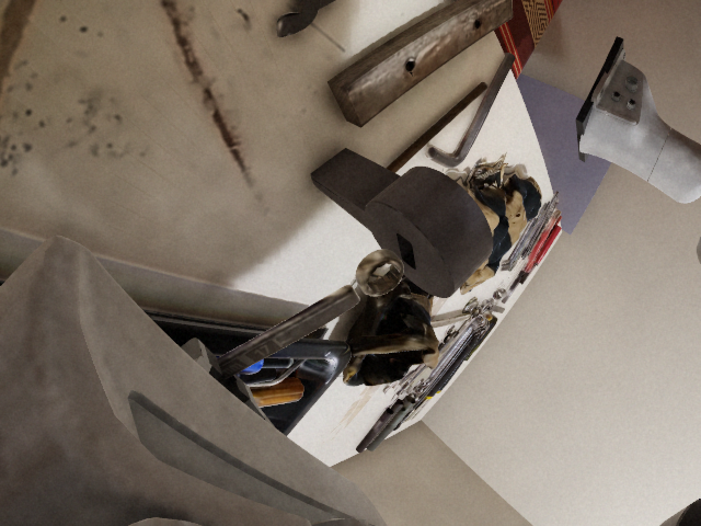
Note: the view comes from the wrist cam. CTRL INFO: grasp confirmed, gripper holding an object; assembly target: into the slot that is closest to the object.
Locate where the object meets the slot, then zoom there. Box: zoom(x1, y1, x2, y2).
zoom(230, 190, 440, 400)
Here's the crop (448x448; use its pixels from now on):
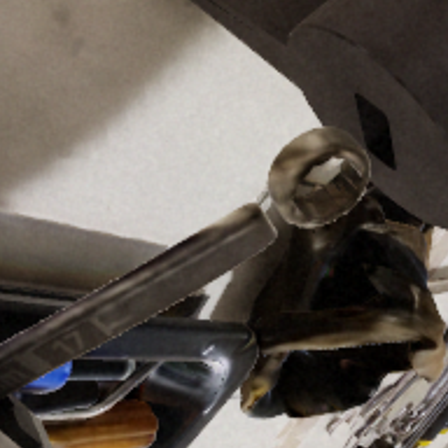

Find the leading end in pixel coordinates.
[362, 150]

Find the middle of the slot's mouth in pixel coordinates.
[376, 133]

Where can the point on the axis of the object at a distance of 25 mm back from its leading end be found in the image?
[262, 212]

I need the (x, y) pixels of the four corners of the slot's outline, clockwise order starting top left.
[352, 89], [387, 115], [397, 174], [366, 149]

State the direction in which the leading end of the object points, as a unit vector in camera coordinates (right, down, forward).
[0.85, -0.52, 0.04]

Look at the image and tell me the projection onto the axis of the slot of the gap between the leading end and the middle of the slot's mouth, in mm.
7

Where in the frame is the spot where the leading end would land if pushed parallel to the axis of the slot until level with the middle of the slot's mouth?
[384, 130]

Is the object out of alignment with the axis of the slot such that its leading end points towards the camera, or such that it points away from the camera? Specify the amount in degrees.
8 degrees towards

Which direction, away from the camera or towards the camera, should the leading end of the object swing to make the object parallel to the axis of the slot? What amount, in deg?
8 degrees away

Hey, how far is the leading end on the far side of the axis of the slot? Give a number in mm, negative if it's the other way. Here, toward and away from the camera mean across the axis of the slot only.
-6

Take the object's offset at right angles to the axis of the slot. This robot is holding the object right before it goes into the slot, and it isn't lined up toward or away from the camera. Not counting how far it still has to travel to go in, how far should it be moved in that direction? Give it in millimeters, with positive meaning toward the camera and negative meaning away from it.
-6 mm

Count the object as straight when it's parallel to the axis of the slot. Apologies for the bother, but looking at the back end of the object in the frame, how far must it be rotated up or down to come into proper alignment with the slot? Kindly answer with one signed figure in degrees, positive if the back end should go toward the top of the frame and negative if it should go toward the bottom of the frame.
-10°

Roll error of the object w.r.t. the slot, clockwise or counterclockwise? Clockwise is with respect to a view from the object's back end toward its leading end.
counterclockwise
